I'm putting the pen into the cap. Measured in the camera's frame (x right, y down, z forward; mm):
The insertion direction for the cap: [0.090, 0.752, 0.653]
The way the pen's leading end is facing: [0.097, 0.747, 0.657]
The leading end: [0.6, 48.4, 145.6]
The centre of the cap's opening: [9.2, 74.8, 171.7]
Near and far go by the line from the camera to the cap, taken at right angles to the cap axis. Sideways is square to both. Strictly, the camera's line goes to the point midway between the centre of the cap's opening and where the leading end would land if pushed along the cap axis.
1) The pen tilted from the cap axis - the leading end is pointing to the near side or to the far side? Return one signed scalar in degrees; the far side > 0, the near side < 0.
0

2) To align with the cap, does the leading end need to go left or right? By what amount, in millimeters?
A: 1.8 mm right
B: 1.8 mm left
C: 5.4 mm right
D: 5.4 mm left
C

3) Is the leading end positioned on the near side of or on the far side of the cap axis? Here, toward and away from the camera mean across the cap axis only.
near side

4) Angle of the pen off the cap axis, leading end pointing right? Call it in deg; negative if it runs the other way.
0
